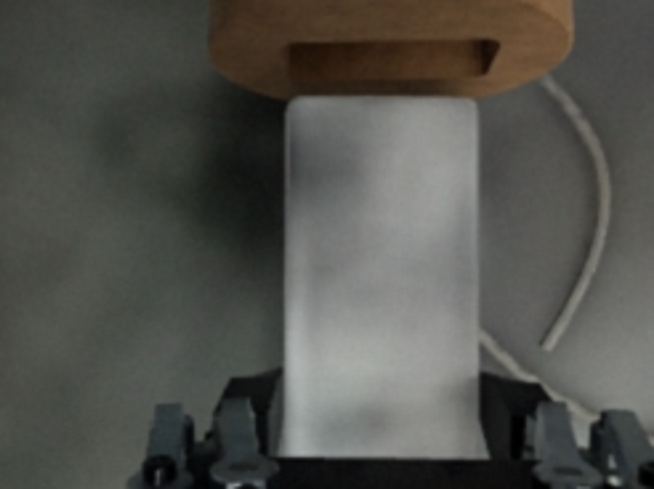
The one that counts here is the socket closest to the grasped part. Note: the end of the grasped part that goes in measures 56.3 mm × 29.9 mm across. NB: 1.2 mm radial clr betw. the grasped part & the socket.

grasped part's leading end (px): (381,105)
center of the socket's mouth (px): (389,61)
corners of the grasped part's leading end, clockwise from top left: (289,93), (476,94), (463,117), (296,116)
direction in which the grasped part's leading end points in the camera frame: [0.01, -1.00, 0.03]
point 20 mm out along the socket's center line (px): (390,132)
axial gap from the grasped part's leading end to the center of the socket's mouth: 7.5 mm
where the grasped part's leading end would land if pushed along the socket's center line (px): (381,81)
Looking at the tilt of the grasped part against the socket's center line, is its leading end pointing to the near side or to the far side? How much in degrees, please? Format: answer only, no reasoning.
near side, 1 degree
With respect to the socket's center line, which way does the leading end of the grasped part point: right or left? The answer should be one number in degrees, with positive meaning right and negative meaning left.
+1
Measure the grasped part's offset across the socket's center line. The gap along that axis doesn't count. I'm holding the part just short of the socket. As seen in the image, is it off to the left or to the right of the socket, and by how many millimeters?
To the left, 2.5 mm
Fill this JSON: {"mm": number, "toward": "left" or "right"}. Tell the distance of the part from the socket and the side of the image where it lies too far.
{"mm": 2.5, "toward": "left"}
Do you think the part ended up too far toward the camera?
No
